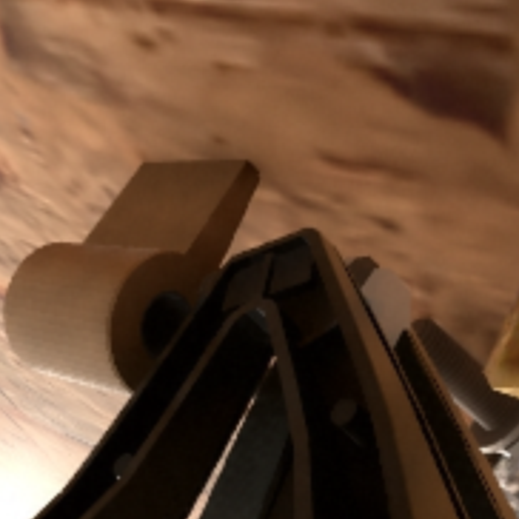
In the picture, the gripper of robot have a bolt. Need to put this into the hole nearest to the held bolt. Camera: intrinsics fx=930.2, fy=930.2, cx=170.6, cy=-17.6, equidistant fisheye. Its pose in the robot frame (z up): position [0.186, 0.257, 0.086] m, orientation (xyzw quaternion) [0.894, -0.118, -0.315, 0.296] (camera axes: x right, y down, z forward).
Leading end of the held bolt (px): (211, 296)
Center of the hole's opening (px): (167, 326)
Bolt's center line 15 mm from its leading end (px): (310, 307)
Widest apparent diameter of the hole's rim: 66 px
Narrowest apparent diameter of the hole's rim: 48 px
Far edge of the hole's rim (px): (191, 329)
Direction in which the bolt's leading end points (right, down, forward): [-0.76, 0.11, 0.64]

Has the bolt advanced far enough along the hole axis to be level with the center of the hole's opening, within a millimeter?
Yes
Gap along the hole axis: 0.3 mm
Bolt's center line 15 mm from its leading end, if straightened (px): (304, 305)
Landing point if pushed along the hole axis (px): (209, 296)
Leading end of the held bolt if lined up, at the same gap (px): (169, 327)

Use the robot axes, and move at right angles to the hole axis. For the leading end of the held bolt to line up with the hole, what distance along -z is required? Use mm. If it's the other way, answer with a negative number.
-7.5

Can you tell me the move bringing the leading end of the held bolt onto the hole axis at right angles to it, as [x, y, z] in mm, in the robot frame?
[-0.5, 3.2, 7.5]

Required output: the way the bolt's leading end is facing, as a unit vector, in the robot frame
[-1.00, -0.08, 0.04]

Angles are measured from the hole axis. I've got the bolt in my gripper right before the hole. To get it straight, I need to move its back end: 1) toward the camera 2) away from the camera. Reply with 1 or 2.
1

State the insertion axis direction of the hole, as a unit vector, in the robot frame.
[-0.99, -0.16, 0.00]

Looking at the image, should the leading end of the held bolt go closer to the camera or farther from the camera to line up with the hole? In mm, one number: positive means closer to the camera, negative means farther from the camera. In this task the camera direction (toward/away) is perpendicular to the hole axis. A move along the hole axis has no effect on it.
6.8

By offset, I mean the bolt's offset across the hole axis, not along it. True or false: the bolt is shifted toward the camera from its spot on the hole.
False
